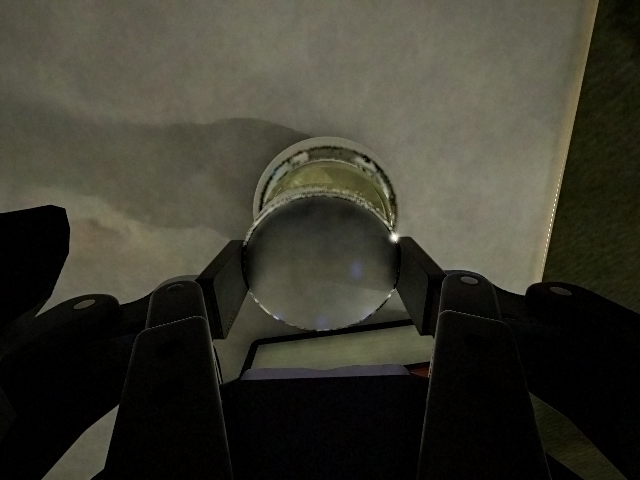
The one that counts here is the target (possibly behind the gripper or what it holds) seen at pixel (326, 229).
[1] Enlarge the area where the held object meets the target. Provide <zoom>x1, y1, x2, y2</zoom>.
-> <zoom>200, 60, 500, 360</zoom>
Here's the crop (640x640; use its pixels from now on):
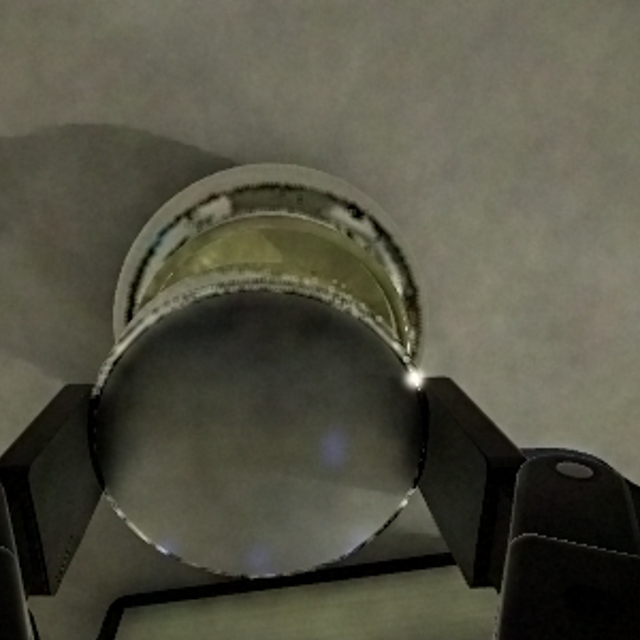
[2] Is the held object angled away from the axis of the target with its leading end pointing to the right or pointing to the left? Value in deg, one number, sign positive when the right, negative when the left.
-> -1
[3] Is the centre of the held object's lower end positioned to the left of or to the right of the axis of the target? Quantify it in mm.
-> 2 mm left
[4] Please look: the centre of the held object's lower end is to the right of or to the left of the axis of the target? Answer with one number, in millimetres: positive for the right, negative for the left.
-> -2
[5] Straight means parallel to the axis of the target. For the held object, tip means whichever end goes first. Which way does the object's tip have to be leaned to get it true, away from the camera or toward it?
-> Away
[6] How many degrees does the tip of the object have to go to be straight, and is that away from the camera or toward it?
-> 5°, away from the camera
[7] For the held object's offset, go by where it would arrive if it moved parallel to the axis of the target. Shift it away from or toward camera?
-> Toward
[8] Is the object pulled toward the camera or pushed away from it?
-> pushed
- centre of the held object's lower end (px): (258, 416)
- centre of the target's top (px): (270, 362)
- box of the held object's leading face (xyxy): [102, 262, 414, 538]
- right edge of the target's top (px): (413, 363)
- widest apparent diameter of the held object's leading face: 312 px
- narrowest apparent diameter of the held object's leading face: 276 px
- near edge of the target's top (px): (272, 213)
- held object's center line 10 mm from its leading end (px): (258, 441)
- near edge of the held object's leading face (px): (260, 261)
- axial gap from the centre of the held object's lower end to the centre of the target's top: 11 mm
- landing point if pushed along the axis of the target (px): (259, 396)
